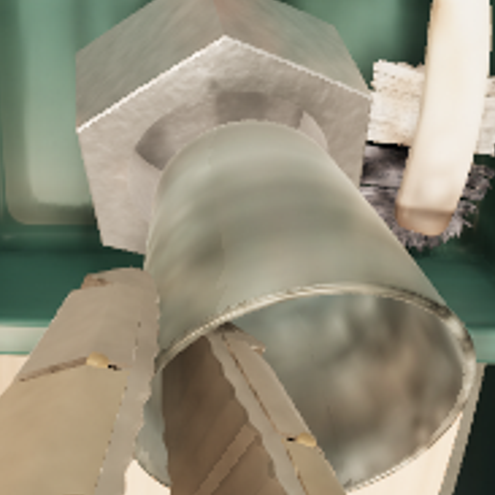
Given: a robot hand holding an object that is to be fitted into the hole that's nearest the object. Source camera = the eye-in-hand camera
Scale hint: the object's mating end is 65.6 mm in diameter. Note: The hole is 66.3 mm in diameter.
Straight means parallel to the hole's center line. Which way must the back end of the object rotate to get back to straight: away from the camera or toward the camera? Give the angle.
Away from the camera, 8°
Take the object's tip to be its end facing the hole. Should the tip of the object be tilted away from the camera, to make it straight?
No
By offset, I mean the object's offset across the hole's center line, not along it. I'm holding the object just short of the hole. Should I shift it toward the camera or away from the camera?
I should shift it away from the camera.
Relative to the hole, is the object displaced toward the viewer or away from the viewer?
Toward the viewer
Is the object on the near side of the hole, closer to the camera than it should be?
Yes
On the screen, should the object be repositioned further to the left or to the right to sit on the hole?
It should be repositioned further to the left.
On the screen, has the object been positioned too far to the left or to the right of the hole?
It has been positioned too far to the right.
